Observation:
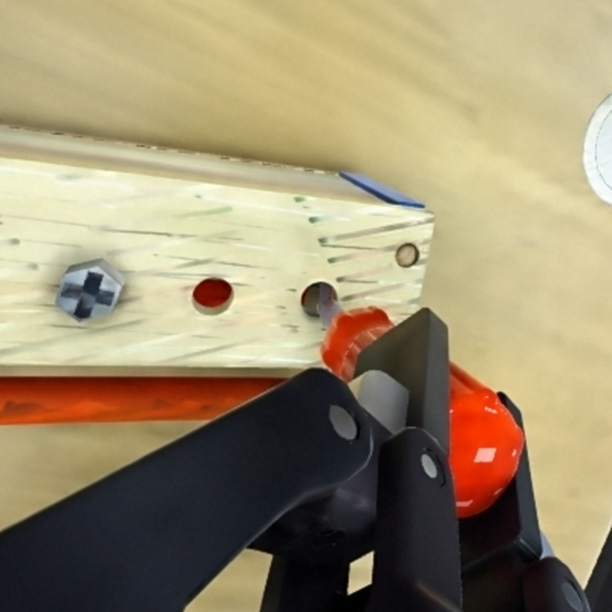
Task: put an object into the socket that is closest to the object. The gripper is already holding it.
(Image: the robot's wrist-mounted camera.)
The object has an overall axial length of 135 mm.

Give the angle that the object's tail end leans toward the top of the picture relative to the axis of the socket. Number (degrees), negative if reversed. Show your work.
Leading end at (323,306)
50 mm back along its center line: (355,340)
If it were straight, that would be at (356,359)
The difference has a component of 19.4 px toward the top of the picture
At about 2.93 px/mm, that's 19.4 / 2.93 = 6.6 mm
Its tail end leans asin(6.6 / 50) = 8° that way, so its leading end points toward the bottom of the picture
Answer: 8

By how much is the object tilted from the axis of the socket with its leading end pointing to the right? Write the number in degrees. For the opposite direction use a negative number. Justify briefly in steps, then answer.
Leading end at (323,306)
50 mm back along its center line: (355,340)
If it were straight, that would be at (356,359)
The difference has a component of 0.7 px to the left
At about 3.06 px/mm, that's 0.7 / 3.06 = 0.2 mm
Its tail end leans asin(0.2 / 50) = 0° that way
Answer: 0

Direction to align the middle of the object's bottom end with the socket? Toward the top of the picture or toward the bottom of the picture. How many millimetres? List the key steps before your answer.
Leading end at (323,306), socket at (319,299)
Gap along the axis ≈ 1.4 mm
Pushed straight in, it lands at (322,305)
Its miss has a component of 5.9 px toward the bottom of the picture
Scale that way ≈ 2.37 px/mm
Offset = 5.9 / 2.37 = 2.5 mm
Answer: up, 2.5 mm

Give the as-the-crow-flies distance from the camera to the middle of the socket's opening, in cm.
24.0 cm

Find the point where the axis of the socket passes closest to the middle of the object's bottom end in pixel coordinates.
(319,300)
